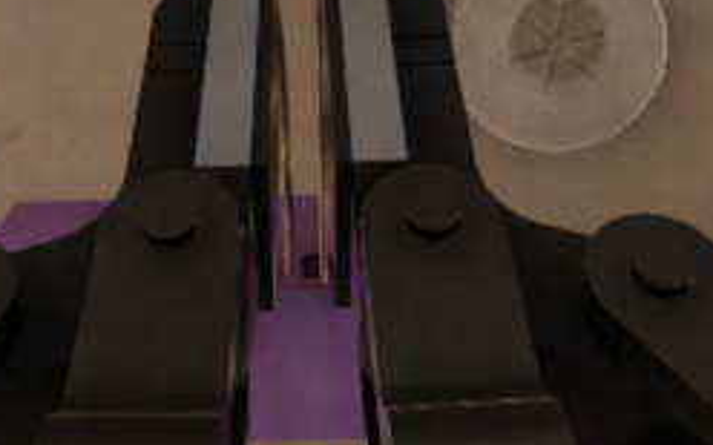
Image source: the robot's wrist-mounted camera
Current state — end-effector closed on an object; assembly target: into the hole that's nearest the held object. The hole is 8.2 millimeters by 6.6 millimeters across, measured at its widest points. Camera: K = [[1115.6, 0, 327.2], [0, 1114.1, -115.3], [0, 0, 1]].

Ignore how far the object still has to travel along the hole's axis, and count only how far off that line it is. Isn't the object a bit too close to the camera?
Yes
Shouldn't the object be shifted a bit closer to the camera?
No
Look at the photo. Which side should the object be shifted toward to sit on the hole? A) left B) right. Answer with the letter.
B
